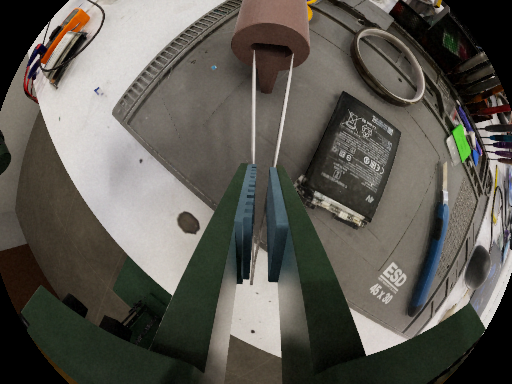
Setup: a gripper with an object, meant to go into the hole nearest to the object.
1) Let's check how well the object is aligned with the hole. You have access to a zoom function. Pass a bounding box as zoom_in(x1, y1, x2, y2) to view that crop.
zoom_in(160, 0, 370, 210)
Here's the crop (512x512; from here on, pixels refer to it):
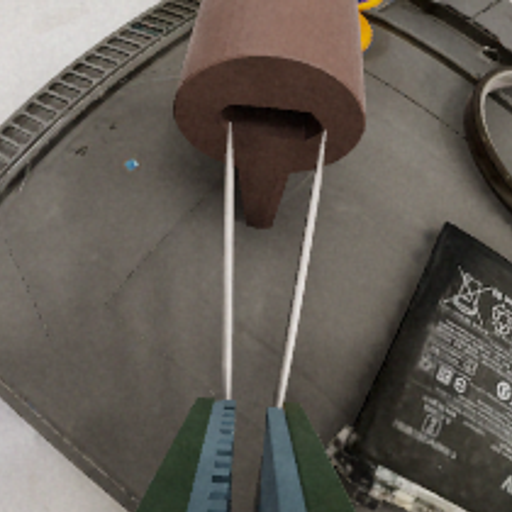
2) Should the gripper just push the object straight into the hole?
No. Tilt the object's tail end 16 deg towards the camera, pivoting on its leading end. Shift the object 1.8 mm left and 2.7 mm away from the camera. Then push it straight in.
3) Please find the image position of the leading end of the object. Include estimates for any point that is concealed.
[277, 125]
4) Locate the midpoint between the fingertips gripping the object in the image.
[245, 459]
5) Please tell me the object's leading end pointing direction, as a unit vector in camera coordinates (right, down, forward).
[0.09, -0.95, -0.31]
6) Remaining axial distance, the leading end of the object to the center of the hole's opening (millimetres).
3.1 mm
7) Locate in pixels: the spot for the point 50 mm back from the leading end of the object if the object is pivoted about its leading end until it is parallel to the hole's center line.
[255, 360]
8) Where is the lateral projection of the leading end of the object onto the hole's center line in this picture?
[267, 132]
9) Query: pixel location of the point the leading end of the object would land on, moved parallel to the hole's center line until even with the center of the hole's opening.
[278, 115]
